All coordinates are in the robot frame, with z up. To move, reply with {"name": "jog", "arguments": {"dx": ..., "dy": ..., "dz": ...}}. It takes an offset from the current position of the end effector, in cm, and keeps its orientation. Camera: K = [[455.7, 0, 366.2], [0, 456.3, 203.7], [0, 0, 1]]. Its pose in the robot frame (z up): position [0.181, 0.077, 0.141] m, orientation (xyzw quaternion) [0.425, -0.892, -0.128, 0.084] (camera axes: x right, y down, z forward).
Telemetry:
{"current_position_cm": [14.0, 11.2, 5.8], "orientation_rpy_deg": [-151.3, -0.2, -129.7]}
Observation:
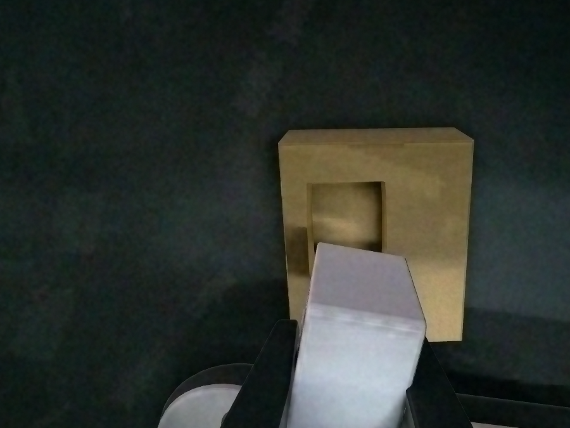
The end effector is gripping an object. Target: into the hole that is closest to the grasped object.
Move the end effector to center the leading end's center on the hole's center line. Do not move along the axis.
{"name": "jog", "arguments": {"dx": 0.7, "dy": -0.6, "dz": 0.0}}

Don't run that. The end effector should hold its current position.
{"name": "jog", "arguments": {"dx": 0.0, "dy": 0.0, "dz": 0.0}}
